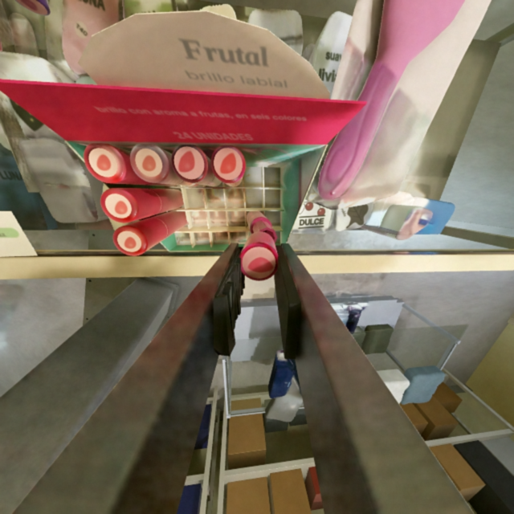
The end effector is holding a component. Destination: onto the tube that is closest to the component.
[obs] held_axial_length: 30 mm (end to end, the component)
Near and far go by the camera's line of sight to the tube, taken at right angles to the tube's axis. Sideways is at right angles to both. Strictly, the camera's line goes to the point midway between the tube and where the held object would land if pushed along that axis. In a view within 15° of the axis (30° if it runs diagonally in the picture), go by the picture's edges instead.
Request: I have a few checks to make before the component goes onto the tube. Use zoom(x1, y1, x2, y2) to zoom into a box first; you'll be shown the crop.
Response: zoom(210, 220, 310, 320)
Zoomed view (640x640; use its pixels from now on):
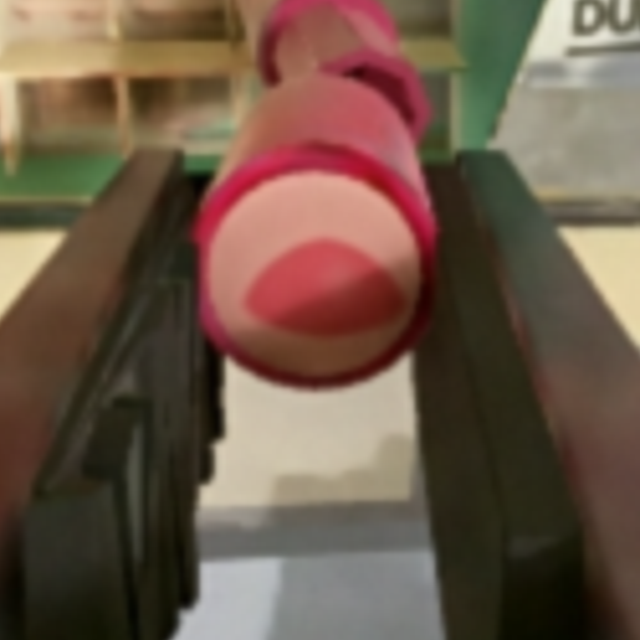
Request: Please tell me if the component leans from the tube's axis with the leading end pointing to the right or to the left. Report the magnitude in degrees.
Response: right, 5.2°
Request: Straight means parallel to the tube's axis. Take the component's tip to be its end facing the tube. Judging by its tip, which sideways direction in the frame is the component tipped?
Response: Right
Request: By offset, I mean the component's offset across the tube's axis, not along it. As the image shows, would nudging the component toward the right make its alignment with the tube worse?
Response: No
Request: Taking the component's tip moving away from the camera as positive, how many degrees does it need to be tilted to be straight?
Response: -7.3°
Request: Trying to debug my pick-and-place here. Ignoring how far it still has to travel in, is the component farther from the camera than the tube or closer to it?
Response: Farther
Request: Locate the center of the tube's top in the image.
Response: (364, 115)
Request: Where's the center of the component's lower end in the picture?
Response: (321, 167)
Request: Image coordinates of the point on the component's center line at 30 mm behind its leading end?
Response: (313, 276)
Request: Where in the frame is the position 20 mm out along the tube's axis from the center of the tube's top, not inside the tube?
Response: (405, 182)
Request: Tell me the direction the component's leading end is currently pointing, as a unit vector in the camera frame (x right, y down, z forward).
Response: [0.03, -0.29, 0.96]
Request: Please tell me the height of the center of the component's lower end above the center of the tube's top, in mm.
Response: 4 mm
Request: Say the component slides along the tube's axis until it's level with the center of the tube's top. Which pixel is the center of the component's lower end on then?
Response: (316, 153)
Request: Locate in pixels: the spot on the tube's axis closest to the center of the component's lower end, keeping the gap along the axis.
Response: (372, 127)
